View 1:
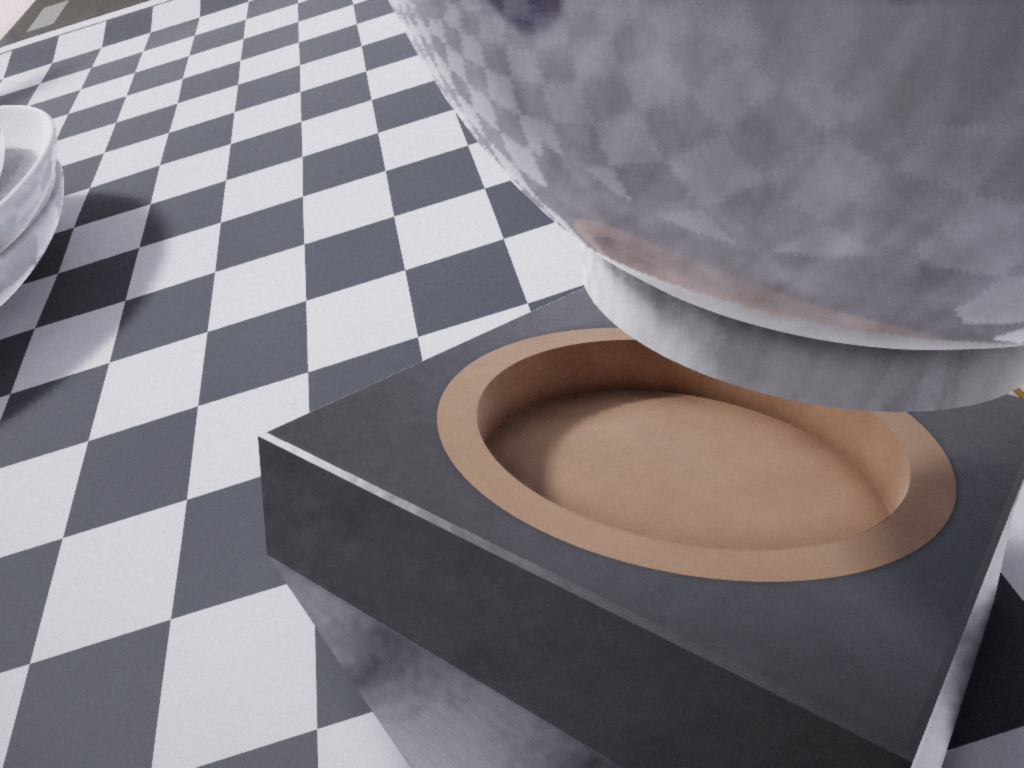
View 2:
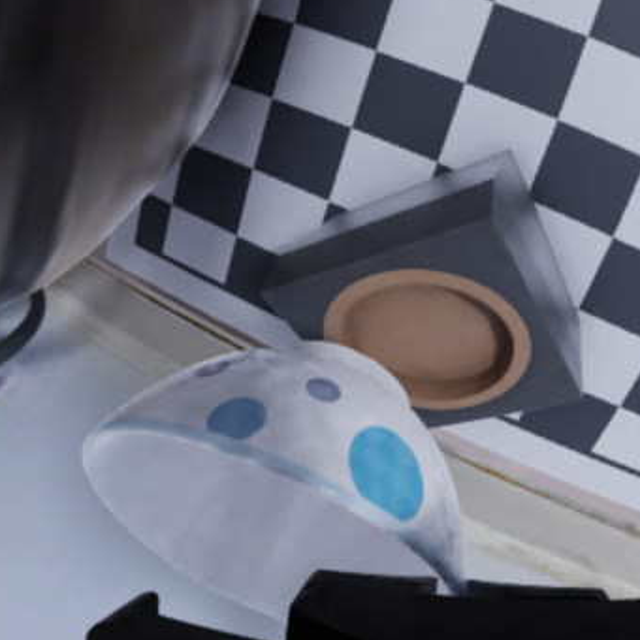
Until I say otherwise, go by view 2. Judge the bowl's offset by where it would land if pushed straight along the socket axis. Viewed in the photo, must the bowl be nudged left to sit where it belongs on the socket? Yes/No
No

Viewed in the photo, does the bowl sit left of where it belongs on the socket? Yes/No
Yes

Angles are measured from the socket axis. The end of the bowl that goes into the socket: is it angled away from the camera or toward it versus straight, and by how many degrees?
Away from the camera, 2°

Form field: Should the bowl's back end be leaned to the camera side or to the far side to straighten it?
The back end should be leaned 2° to the far side.

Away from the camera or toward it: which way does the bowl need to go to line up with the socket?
away

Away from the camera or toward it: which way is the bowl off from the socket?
toward

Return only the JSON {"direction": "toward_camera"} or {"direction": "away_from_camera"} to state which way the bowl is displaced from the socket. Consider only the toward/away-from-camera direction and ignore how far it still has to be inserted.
{"direction": "toward_camera"}

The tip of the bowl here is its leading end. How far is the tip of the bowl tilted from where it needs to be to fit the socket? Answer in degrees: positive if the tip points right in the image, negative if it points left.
+7°
